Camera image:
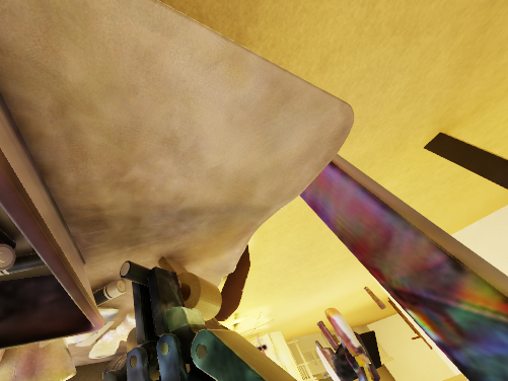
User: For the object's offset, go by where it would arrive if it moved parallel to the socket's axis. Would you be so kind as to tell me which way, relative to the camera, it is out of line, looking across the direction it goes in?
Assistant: Toward the camera
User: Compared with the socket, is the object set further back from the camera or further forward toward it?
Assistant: Further forward
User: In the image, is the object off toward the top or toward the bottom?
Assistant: Top
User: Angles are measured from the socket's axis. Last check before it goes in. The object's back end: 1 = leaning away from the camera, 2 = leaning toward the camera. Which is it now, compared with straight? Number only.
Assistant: 1
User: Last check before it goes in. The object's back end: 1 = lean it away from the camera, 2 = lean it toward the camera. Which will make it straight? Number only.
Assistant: 2
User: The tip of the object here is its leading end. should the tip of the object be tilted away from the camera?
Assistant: yes
